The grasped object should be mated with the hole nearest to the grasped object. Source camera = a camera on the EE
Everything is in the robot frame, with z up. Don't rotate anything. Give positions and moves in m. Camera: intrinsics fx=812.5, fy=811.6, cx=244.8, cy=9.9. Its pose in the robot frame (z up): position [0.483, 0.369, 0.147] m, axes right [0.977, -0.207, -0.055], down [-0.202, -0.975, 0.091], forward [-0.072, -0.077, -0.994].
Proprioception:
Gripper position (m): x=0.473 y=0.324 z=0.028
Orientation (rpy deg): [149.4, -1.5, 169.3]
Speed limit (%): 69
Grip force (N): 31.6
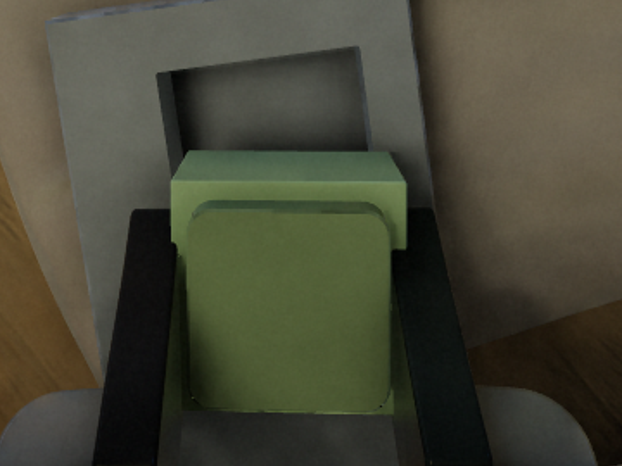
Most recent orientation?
[149.4, -1.5, 169.3]

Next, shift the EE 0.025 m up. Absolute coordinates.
x=0.473 y=0.324 z=0.053
